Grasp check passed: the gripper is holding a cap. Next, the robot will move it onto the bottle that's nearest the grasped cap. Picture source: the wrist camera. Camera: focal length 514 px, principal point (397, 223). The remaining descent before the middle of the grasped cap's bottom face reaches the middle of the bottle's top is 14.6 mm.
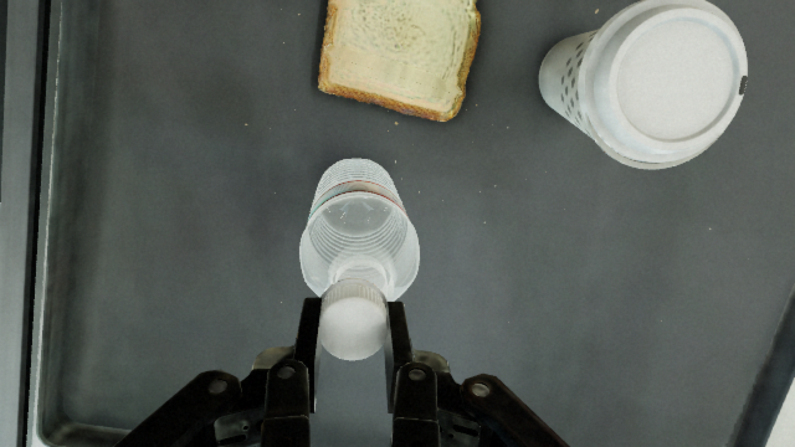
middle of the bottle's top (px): (361, 290)
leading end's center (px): (352, 309)
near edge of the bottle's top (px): (361, 264)
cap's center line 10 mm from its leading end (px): (353, 322)
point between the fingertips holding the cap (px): (353, 318)
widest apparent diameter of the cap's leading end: 71 px
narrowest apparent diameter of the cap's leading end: 64 px
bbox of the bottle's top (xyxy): [334, 265, 388, 314]
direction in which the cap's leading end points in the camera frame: [-0.09, -0.29, 0.95]
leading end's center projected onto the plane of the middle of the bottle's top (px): (353, 294)
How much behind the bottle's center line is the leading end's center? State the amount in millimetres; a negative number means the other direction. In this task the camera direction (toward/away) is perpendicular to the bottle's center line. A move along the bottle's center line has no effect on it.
2.0
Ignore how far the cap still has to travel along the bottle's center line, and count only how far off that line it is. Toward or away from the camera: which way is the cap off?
Away from the camera
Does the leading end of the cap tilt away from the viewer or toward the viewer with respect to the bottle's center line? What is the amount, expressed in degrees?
2° toward
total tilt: 2°
